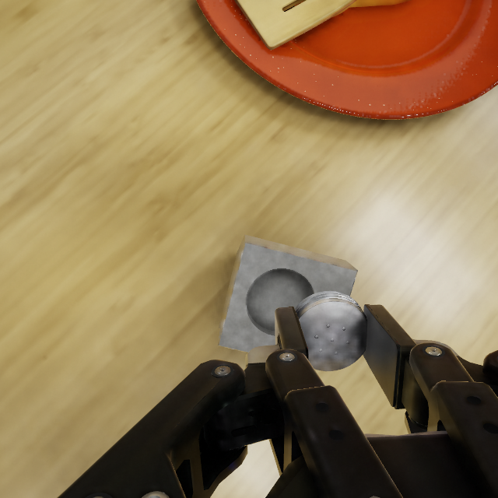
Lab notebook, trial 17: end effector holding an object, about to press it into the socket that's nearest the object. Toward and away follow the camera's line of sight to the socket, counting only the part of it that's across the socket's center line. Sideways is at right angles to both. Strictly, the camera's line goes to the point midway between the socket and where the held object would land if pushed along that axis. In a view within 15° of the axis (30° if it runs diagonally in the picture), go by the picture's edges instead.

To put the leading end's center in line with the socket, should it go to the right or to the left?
Left
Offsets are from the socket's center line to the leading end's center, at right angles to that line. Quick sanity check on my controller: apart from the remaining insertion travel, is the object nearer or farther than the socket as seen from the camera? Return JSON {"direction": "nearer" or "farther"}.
{"direction": "farther"}
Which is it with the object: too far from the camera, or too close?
Too far from the camera, 6.4 mm.
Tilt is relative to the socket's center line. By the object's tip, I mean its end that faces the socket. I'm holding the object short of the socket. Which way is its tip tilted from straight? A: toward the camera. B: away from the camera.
A
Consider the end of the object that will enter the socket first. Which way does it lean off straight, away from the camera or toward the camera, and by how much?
Toward the camera, 8°
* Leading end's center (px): [326, 326]
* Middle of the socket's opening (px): [280, 302]
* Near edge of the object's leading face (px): [313, 293]
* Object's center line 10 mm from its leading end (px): [332, 339]
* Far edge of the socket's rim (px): [293, 333]
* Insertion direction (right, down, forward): [-0.01, -0.17, 0.99]
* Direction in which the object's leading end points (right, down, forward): [-0.03, -0.30, 0.95]
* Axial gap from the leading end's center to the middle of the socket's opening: 31.4 mm
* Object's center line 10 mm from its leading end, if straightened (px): [331, 335]
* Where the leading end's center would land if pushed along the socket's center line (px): [313, 303]
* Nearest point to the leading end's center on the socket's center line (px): [287, 325]
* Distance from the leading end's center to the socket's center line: 15.6 mm
